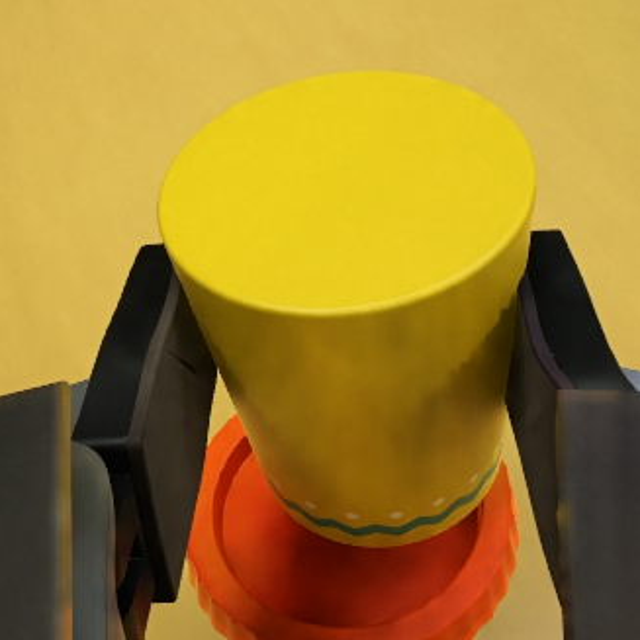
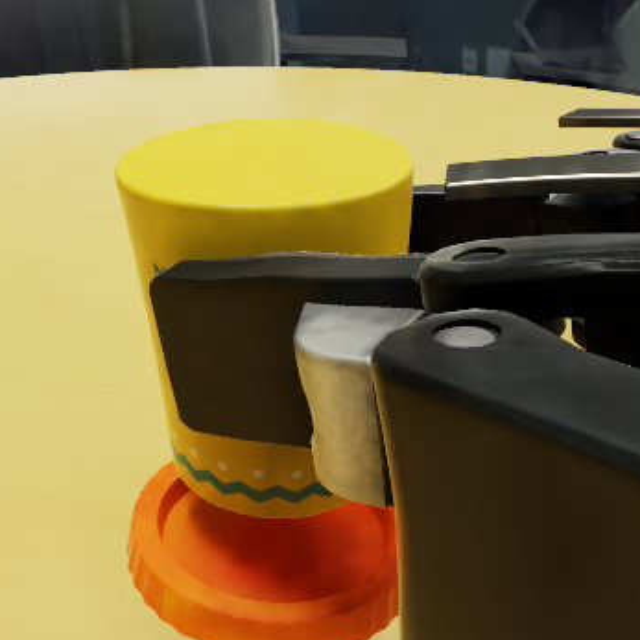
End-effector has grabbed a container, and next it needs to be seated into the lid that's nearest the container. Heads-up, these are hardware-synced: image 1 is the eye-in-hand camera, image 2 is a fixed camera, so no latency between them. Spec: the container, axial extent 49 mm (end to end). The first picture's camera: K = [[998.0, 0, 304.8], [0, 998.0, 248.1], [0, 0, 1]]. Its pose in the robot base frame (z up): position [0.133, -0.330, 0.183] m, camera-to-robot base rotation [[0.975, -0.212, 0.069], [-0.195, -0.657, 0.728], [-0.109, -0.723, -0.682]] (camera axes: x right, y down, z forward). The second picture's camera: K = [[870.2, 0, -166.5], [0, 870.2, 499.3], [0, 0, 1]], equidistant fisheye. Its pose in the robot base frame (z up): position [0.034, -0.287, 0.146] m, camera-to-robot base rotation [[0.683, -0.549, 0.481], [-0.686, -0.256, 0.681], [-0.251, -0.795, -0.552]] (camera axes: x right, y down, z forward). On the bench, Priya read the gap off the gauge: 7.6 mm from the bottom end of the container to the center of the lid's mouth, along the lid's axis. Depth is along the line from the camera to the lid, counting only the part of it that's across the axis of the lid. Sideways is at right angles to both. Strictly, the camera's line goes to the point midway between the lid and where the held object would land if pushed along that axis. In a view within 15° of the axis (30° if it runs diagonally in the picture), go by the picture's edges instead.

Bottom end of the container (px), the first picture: (380, 440)
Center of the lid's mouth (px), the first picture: (345, 497)
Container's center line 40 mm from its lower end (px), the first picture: (350, 234)
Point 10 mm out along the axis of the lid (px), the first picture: (339, 457)
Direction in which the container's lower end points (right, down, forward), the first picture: [0.14, 0.73, 0.67]
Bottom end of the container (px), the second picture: (275, 452)
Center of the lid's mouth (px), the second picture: (275, 516)
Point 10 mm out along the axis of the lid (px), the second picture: (278, 464)
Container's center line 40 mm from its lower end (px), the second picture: (268, 216)
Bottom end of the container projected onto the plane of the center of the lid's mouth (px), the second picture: (274, 490)
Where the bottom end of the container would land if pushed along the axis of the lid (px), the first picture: (383, 470)
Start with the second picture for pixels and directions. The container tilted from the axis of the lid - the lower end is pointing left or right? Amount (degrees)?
Right, 1 deg
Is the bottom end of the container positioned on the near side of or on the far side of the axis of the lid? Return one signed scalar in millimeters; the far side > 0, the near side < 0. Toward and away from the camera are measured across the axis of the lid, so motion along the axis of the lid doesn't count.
7.0
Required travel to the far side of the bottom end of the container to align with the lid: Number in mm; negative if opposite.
-7.0
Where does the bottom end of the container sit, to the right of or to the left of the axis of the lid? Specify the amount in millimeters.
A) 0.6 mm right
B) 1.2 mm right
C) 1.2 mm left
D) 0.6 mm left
D
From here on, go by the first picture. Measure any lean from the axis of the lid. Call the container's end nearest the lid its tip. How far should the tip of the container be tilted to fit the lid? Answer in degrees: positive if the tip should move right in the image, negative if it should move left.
-2°
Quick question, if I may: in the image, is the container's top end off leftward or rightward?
It is off 2° leftward.
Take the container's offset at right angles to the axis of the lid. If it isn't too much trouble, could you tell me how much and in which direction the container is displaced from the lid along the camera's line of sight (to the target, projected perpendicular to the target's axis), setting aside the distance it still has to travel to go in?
3.7 mm away from the camera
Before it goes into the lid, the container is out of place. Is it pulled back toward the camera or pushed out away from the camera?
Pushed out
